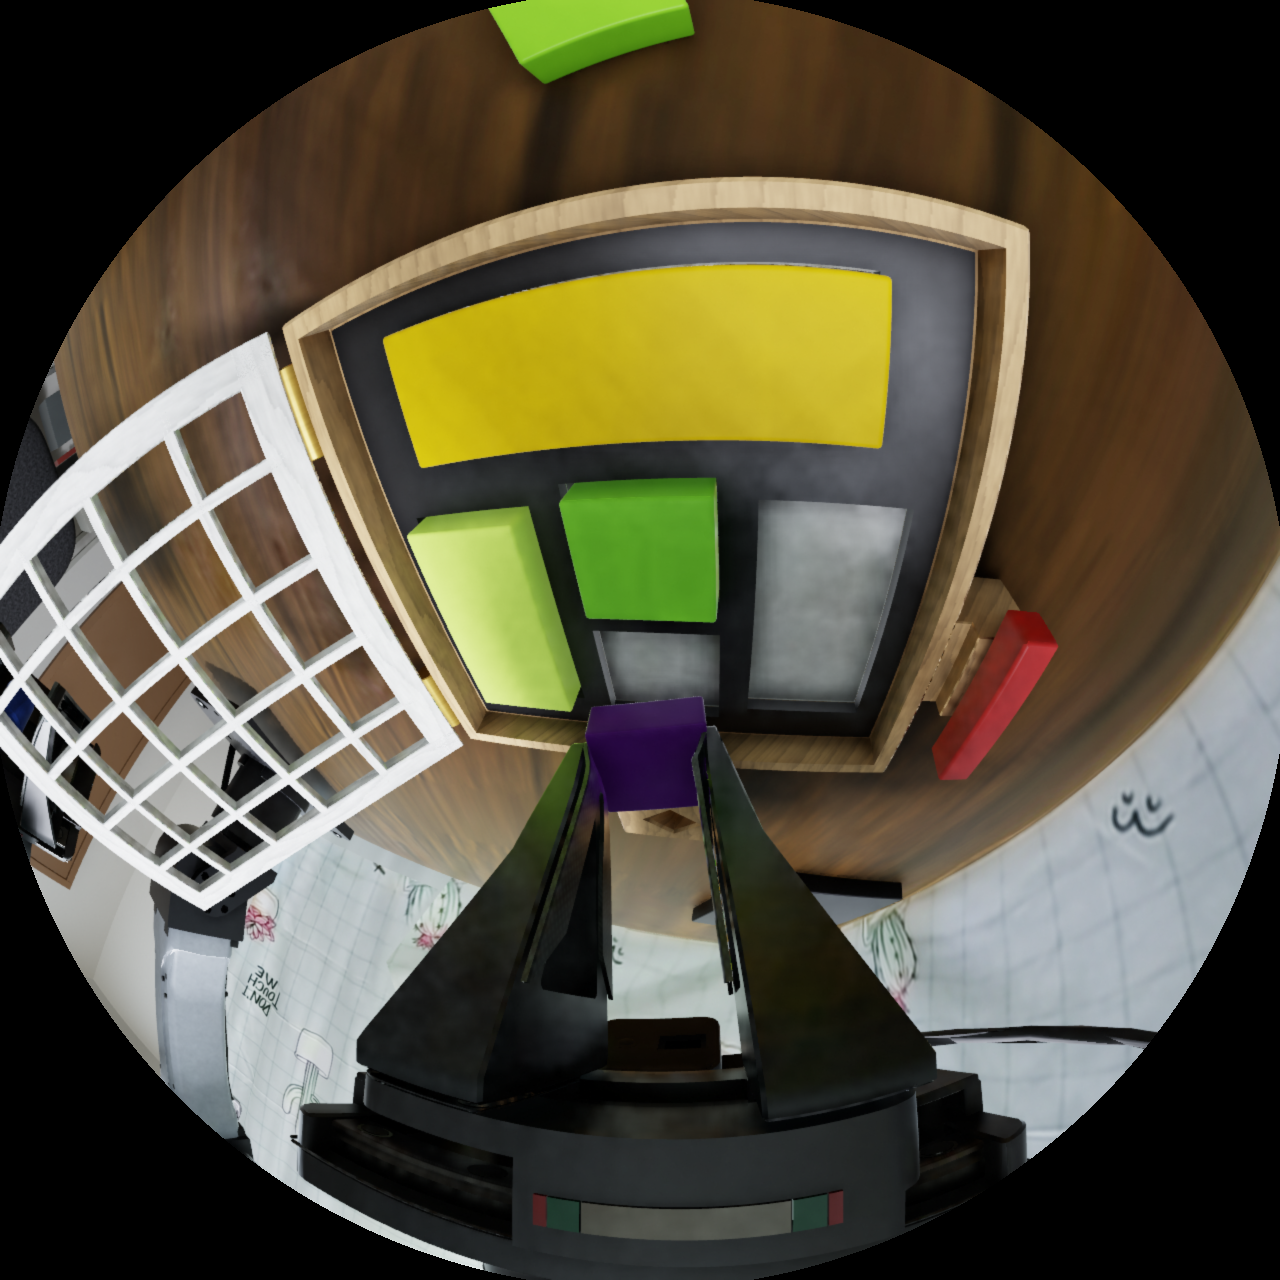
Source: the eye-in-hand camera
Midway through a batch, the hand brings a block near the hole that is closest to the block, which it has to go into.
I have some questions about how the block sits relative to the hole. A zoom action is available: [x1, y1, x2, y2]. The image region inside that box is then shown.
[490, 570, 770, 850]
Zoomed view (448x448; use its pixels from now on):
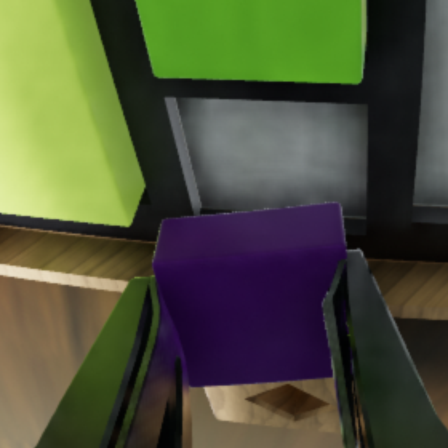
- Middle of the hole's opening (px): (272, 171)
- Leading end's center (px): (261, 277)
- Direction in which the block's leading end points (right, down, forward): [0.05, -0.47, 0.88]
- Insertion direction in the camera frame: [0.19, -0.68, 0.71]
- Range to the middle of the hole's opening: 11.2 cm
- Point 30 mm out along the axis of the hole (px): (235, 338)

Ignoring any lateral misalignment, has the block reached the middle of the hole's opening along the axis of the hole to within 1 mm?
No
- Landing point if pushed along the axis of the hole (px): (273, 221)
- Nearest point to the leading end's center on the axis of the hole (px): (260, 228)
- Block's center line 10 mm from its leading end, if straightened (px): (250, 330)

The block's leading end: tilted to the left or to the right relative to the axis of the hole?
Left

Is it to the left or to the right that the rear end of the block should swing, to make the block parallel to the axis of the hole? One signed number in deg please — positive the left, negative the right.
6

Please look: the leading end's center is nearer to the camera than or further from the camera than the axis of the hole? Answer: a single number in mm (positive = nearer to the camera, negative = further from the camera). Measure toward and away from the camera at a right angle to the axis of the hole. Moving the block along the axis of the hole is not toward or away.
-12.6

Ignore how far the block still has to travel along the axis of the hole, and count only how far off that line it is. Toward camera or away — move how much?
12.6 mm toward the camera.

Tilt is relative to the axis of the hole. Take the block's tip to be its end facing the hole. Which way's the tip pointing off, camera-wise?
Away from the camera.

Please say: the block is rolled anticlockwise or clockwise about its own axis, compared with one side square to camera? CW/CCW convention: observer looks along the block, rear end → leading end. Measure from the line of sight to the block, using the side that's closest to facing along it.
Anticlockwise

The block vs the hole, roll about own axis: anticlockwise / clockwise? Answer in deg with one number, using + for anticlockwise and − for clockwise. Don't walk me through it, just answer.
4

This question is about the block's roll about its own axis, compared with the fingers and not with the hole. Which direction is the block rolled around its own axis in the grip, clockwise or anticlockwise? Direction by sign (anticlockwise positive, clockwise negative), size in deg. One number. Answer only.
-1
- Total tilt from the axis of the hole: 17°
